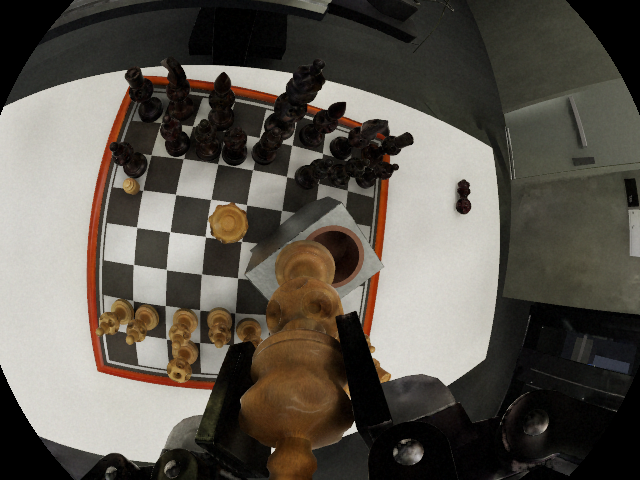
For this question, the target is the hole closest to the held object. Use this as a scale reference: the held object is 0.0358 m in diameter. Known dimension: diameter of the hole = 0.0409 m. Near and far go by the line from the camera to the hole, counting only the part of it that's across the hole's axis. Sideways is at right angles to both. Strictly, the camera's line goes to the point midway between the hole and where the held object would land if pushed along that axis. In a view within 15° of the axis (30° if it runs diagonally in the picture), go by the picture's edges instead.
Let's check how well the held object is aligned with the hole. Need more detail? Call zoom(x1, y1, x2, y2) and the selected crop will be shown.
zoom(150, 140, 470, 460)
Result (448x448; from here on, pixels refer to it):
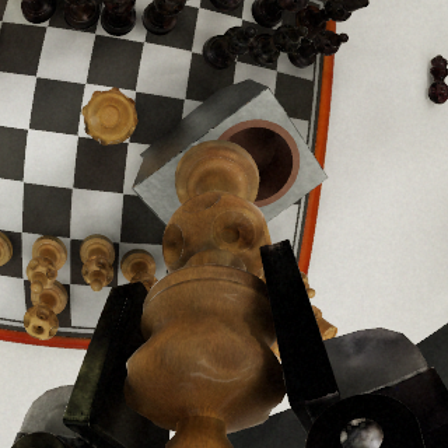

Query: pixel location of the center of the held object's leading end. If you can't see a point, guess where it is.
[216, 178]

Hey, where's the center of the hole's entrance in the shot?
[255, 165]

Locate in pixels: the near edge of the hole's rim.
[240, 130]

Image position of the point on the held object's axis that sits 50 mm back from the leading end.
[218, 242]

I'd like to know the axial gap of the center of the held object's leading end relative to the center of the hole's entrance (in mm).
27.0 mm

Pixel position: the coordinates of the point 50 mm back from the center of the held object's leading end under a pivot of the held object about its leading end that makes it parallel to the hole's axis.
[232, 241]

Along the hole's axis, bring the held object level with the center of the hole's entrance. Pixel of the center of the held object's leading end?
[212, 159]

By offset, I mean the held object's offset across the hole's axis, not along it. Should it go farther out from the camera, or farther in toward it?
Farther out from the camera, 12.3 mm.

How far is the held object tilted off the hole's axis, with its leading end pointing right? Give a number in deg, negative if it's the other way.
+4.5

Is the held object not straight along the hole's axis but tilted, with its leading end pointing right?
yes
